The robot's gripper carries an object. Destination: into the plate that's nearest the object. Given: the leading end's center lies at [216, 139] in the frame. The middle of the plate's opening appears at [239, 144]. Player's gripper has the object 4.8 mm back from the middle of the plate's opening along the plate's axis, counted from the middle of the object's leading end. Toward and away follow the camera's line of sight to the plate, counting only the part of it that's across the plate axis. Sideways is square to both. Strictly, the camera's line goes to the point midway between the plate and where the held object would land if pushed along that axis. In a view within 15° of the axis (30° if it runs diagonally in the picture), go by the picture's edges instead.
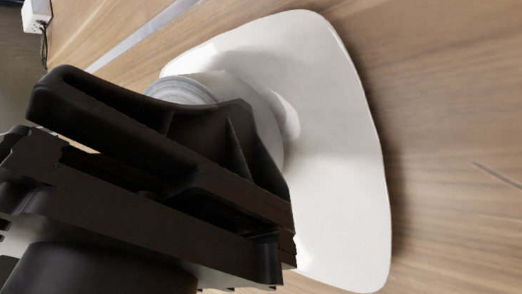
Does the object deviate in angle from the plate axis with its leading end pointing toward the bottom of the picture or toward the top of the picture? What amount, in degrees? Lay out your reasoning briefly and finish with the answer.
Leading end at [216, 139]
10 mm back along its center line: [210, 142]
If it were straight, that would be at [210, 141]
The difference has a component of 0.6 px toward the bottom of the picture
At about 1.06 px/mm, that's 0.6 / 1.06 = 0.6 mm
Its tail end leans asin(0.6 / 10) = 3° that way, so its leading end points toward the top of the picture
Answer: up, 3°

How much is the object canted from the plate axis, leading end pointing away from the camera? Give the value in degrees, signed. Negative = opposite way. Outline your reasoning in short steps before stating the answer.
If it were straight, the object would be seen about 44° from end-on
It's seen about 42° from end-on
Its tail end leans 44 - 42 = 2° nearer to the camera, so its leading end points further from the camera
Answer: 2

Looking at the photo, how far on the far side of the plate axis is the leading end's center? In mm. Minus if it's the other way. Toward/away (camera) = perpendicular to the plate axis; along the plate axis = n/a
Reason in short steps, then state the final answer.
Leading end at [216, 139], plate at [239, 144]
Gap along the axis ≈ 4.8 mm
Pushed straight in, it lands at [219, 137]
Its miss has a component of 15.0 px further from the camera
Scale that way ≈ 0.77 px/mm
Offset = 15.0 / 0.77 = 19.5 mm
Answer: 19.5
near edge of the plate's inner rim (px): [353, 96]
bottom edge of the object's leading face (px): [248, 205]
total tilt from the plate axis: 4°
